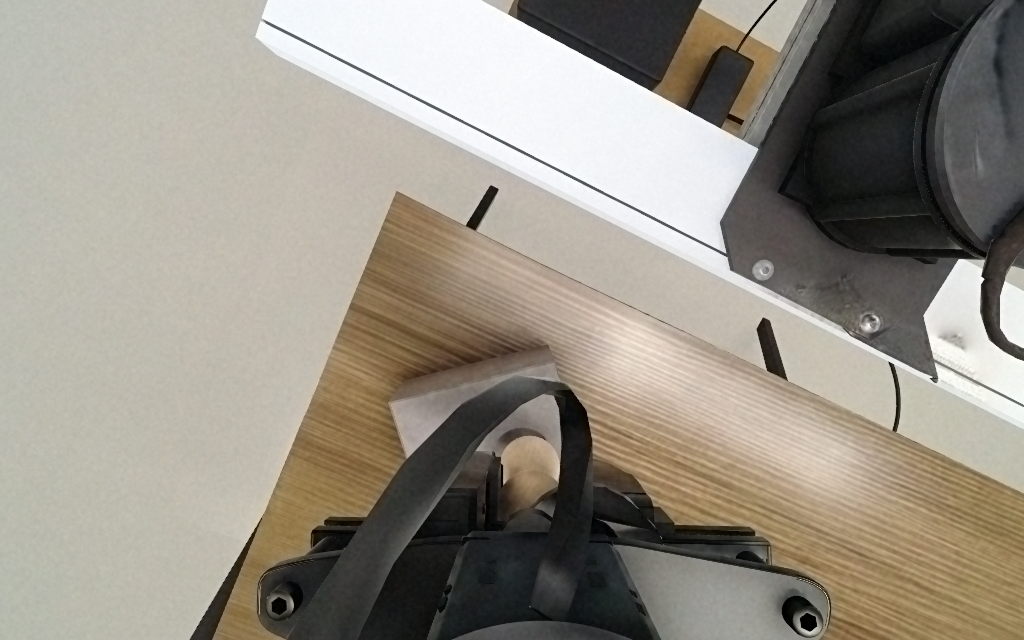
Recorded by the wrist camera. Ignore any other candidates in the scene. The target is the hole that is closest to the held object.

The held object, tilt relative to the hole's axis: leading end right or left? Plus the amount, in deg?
right, 0.9°
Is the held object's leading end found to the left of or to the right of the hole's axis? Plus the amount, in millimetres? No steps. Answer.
right, 3 mm
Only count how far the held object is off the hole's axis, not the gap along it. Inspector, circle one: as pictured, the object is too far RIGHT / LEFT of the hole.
Right
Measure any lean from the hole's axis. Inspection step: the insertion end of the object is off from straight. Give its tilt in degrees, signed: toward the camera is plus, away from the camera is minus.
-15.8°
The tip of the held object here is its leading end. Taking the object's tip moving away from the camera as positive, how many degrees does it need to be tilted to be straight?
-15.8°
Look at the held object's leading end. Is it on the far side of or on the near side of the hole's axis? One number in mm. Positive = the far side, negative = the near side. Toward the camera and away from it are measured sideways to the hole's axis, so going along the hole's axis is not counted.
-4
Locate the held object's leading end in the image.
(529, 466)
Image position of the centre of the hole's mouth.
(521, 455)
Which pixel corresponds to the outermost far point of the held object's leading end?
(532, 497)
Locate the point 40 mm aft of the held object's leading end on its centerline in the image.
(531, 496)
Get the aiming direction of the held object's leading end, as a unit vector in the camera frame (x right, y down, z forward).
[0.03, 0.10, 0.99]
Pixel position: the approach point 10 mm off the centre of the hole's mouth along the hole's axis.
(522, 467)
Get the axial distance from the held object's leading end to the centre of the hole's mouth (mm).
17 mm
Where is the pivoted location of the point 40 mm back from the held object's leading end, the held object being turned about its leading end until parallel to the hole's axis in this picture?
(536, 530)
